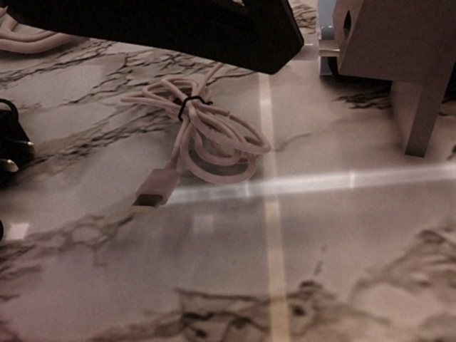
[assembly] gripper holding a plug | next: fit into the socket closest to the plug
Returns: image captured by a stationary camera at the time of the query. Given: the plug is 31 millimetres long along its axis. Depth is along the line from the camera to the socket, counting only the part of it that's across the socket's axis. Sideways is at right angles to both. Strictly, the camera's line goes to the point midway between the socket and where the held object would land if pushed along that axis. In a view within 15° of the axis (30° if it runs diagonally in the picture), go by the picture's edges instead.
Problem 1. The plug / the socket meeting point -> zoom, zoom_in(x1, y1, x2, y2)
zoom_in(270, 0, 390, 120)
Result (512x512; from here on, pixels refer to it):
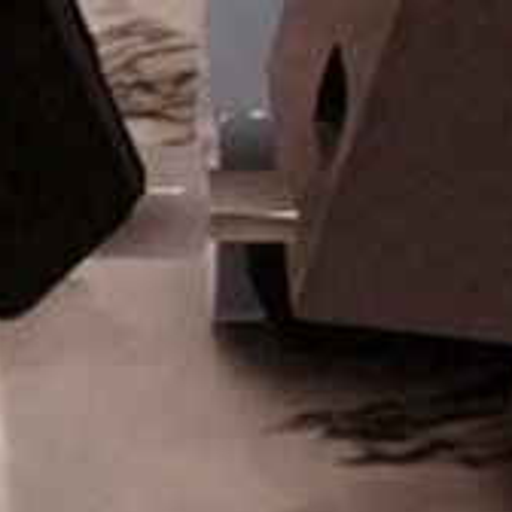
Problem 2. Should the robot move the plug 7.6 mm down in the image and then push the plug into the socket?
Not yet. That move goes the wrong way. Tilt the plug's tail end 5 degrees up in the image, pivoting on its leading end. Move the plug 7.6 mm up in the image. Then guide it straight in.
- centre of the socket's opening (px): (330, 107)
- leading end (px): (292, 205)
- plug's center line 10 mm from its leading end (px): (168, 203)
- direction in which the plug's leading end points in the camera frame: [1.00, 0.04, -0.07]
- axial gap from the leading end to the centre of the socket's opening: 1.4 mm
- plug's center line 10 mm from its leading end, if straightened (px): (169, 191)
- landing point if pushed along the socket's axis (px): (309, 207)
